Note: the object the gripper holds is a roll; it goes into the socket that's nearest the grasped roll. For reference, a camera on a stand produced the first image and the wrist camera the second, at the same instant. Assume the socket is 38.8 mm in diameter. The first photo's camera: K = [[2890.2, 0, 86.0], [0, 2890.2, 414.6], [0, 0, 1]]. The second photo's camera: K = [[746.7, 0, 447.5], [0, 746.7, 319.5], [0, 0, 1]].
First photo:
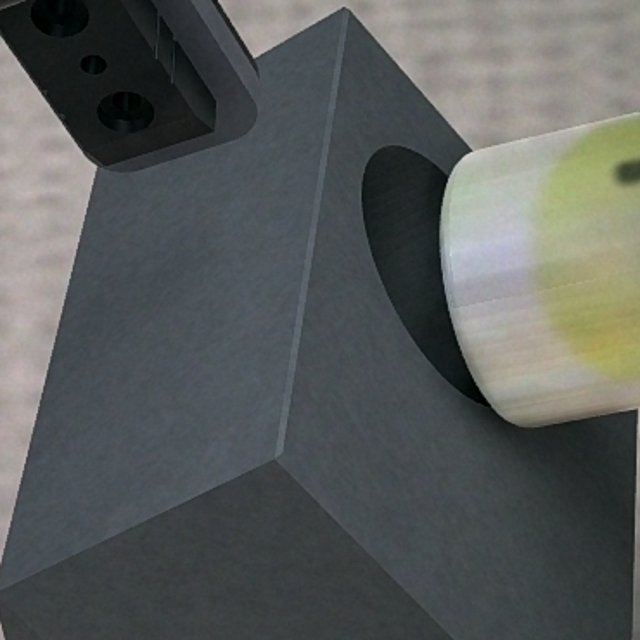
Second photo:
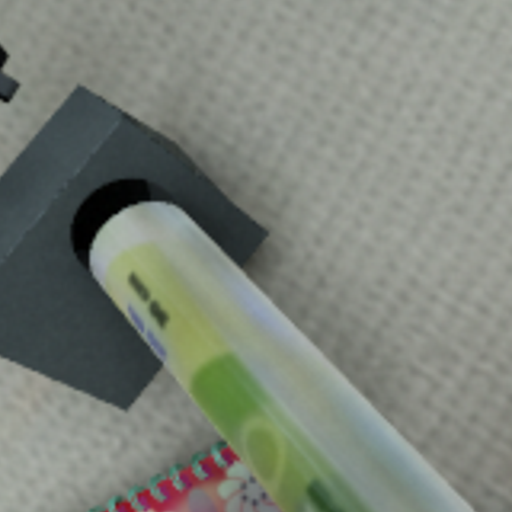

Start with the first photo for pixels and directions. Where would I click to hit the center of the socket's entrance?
(447, 275)
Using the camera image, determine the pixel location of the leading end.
(493, 291)
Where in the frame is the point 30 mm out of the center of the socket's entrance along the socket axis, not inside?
(638, 179)
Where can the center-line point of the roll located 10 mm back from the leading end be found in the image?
(562, 276)
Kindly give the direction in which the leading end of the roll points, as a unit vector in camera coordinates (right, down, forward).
[-0.85, 0.17, 0.49]
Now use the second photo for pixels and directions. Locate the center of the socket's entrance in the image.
(129, 231)
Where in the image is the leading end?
(141, 246)
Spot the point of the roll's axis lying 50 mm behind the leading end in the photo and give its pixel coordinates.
(215, 329)
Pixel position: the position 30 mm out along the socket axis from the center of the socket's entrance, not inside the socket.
(164, 263)
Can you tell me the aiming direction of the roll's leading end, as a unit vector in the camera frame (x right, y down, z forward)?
[-0.67, -0.59, 0.46]
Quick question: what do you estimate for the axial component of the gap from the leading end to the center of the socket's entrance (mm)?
4.3 mm
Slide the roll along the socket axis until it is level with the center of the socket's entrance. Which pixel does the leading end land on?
(137, 241)
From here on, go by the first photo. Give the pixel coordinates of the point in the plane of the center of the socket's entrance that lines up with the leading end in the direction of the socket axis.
(467, 304)
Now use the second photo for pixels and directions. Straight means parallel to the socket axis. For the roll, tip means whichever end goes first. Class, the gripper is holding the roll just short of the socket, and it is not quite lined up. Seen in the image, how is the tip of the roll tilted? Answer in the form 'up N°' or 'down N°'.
up 13°
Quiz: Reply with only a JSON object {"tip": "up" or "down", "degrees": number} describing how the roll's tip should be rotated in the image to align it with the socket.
{"tip": "down", "degrees": 13}
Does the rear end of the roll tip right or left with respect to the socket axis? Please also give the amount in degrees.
right, 3°
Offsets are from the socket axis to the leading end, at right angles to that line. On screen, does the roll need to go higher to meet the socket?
Yes
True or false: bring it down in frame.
False
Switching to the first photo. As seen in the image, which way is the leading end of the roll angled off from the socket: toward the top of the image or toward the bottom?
top
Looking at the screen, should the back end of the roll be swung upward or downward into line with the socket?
upward
